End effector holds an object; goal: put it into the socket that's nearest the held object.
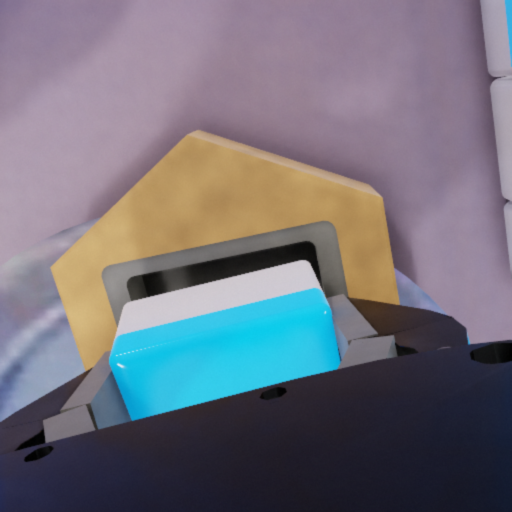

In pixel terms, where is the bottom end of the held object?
(231, 336)
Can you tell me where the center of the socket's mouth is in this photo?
(234, 324)
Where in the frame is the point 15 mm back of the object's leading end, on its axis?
(234, 367)
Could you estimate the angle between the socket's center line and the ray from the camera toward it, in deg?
23.7 degrees
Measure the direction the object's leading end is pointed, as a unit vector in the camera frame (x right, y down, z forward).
[-0.09, -0.39, 0.92]
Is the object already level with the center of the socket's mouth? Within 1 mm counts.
no
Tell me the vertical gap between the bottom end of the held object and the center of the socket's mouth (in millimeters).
8.6 mm
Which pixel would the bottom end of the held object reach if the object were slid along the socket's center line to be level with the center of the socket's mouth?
(233, 324)
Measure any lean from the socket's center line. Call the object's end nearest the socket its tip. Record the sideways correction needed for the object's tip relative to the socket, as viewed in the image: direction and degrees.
Right, 8.2°
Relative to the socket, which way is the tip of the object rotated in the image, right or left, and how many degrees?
Left, 8.2 degrees
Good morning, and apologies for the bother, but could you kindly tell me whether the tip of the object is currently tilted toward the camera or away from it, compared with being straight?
Toward
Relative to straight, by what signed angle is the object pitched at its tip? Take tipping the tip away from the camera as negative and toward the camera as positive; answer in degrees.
+5.3°
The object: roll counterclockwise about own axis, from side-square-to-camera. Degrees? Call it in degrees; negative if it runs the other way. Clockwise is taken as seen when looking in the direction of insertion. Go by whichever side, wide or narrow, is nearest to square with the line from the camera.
9.0
